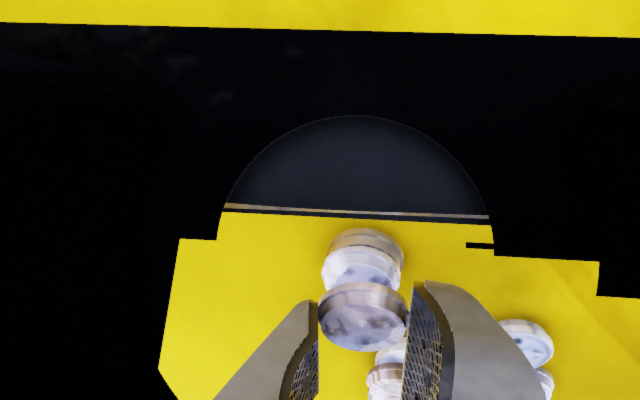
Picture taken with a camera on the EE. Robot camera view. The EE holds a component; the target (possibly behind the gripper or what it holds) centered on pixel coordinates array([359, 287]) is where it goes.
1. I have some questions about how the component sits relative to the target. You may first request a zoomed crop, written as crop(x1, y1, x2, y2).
crop(280, 180, 480, 380)
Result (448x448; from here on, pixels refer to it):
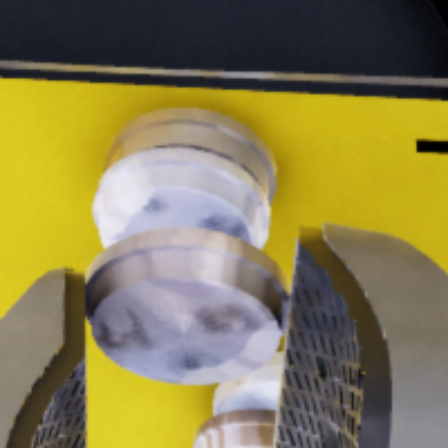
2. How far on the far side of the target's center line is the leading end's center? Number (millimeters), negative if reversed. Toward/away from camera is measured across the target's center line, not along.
-12.2
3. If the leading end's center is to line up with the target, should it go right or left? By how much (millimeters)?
left, 1.9 mm
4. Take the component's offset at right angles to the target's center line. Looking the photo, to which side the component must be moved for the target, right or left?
Left
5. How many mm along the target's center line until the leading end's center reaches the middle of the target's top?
17.6 mm
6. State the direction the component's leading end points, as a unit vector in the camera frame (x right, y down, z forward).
[0.10, -0.67, 0.73]
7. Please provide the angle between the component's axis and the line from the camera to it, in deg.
54.3°
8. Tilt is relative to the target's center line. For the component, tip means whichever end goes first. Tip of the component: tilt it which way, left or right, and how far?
3.1° to the right
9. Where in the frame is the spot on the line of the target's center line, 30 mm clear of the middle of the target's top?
[155, 426]
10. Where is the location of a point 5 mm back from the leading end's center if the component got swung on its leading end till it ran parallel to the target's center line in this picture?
[183, 322]
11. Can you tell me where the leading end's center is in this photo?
[186, 289]
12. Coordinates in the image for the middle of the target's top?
[177, 239]
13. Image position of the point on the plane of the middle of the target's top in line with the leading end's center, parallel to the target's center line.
[197, 185]
